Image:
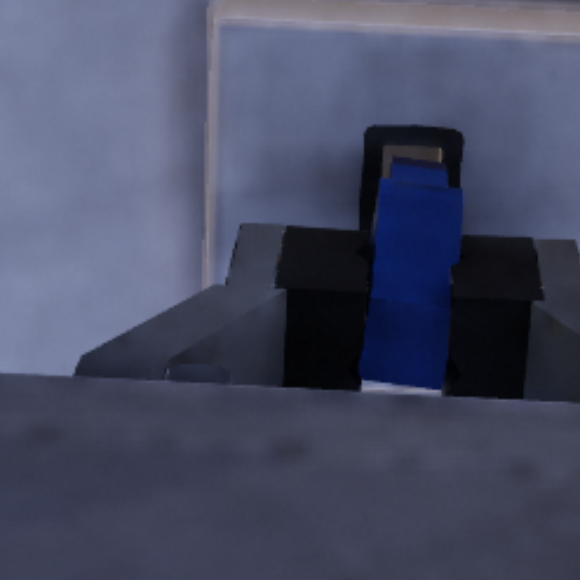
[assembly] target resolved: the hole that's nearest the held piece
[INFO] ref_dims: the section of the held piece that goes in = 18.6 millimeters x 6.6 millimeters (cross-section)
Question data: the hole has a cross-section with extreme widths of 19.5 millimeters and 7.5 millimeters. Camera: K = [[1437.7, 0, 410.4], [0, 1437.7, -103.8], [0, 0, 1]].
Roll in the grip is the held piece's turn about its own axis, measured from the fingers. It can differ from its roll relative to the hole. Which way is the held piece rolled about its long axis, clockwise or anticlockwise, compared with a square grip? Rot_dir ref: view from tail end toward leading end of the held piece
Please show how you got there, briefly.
Across its leading end, its midline runs from (380, 224) to (434, 232)
Square in the fingers, that would run from (380, 226) to (434, 229)
So it's rolled about 5° clockwise
So: clockwise

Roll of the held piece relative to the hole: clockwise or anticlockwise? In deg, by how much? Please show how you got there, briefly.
Across its leading end, its midline runs from (380, 224) to (434, 232)
Matched to the hole, that would run from (380, 227) to (434, 229)
So it's rolled about 6° clockwise
So: clockwise, 6°

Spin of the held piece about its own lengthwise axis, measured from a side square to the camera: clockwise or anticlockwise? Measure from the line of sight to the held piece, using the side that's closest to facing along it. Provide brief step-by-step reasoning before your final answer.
Across its leading end, its midline runs from (380, 224) to (434, 232)
Square to the camera, that would run from (380, 228) to (434, 228)
So it's rolled about 9° clockwise
So: clockwise
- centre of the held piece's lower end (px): (407, 228)
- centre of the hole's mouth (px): (409, 217)
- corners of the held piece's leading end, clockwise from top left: (392, 155), (446, 163), (422, 299), (369, 292)
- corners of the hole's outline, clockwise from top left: (382, 143), (443, 146), (434, 289), (375, 287)
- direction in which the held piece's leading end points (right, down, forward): [0.00, -0.25, 0.97]
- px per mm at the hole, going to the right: 8.0
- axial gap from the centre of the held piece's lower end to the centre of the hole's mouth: 4.3 mm
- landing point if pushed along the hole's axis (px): (407, 212)
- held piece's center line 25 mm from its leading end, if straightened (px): (406, 338)
